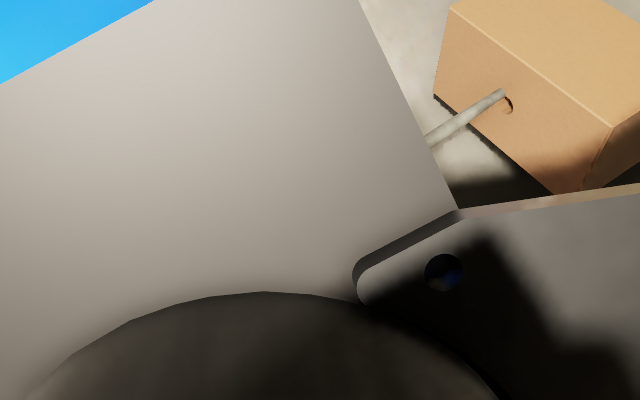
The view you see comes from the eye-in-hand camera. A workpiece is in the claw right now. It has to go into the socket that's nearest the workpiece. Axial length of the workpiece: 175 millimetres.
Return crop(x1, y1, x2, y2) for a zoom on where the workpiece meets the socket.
crop(430, 40, 540, 150)
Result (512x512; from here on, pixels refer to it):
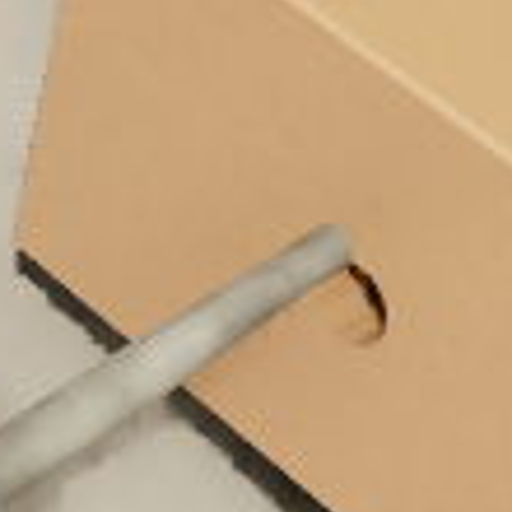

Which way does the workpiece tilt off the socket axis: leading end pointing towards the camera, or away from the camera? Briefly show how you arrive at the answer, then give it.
Leading end at [334, 244]
20 mm back along its center line: [105, 397]
If it were straight, that would be at [99, 373]
The difference has a component of 7.6 px away from the camera
At about 9.63 px/mm, that's 7.6 / 9.63 = 0.8 mm
Its back end leans asin(0.8 / 20) = 2° that way, so its leading end points towards the camera
=> Towards

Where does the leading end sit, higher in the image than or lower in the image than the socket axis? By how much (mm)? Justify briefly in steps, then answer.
Leading end at [334, 244], socket at [351, 304]
Gap along the axis ≈ 1.0 mm
Pushed straight in, it lands at [345, 237]
Its miss has a component of 61.0 px up in the image
Scale that way ≈ 15.73 px/mm
Offset = 61.0 / 15.73 = 3.9 mm
=> Higher, 3.9 mm

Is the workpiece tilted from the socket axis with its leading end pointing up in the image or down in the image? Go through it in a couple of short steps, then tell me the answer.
Leading end at [334, 244]
20 mm back along its center line: [105, 397]
If it were straight, that would be at [99, 373]
The difference has a component of 23.0 px down in the image
At about 16.46 px/mm, that's 23.0 / 16.46 = 1.4 mm
Its back end leans asin(1.4 / 20) = 4° that way, so its leading end points up in the image
=> Up

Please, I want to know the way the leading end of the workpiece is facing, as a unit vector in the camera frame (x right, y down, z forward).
[0.79, -0.52, 0.33]

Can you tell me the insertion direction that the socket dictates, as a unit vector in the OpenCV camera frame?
[0.81, -0.45, 0.37]

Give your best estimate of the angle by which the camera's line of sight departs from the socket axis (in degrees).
51 degrees
